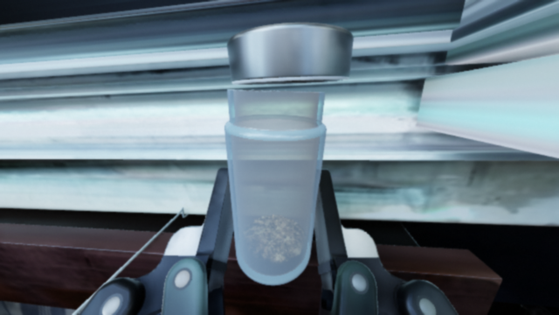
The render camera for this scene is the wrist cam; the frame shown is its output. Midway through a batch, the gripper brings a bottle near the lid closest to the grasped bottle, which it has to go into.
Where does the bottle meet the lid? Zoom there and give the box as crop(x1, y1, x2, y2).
crop(140, 10, 440, 310)
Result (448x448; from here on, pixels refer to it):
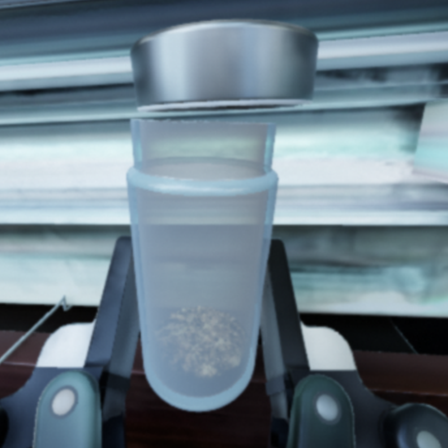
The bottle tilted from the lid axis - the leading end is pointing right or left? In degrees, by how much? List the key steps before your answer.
Leading end at (204, 120)
50 mm back along its center line: (201, 278)
If it were straight, that would be at (210, 277)
The difference has a component of 8.8 px left
At about 2.92 px/mm, that's 8.8 / 2.92 = 3.0 mm
Its rear end leans asin(3.0 / 50) = 3° that way, so its leading end points right
Final answer: 3° right
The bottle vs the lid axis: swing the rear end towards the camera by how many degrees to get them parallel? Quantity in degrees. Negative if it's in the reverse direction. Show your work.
Leading end at (204, 120)
50 mm back along its center line: (201, 278)
If it were straight, that would be at (210, 277)
The difference has a component of 0.5 px closer to the camera
At about 1.69 px/mm, that's 0.5 / 1.69 = 0.3 mm
Its rear end leans asin(0.3 / 50) = 0° that way
Final answer: 0
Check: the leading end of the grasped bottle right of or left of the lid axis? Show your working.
Leading end at (204, 120), lid at (222, 108)
Gap along the axis ≈ 2.9 mm
Pushed straight in, it lands at (203, 109)
Its miss has a component of 19.4 px left
Scale that way ≈ 3.76 px/mm
Offset = 19.4 / 3.76 = 5.2 mm
Final answer: left
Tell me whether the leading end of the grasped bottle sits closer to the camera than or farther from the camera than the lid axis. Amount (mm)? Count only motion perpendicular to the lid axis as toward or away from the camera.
Can't tell exactly from this view: probably between 4.0 mm closer and 24.0 mm farther. I'd look again from closer, or from another side.
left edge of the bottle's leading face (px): (133, 119)
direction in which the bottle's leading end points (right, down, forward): [0.02, -0.93, -0.36]
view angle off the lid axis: 88°
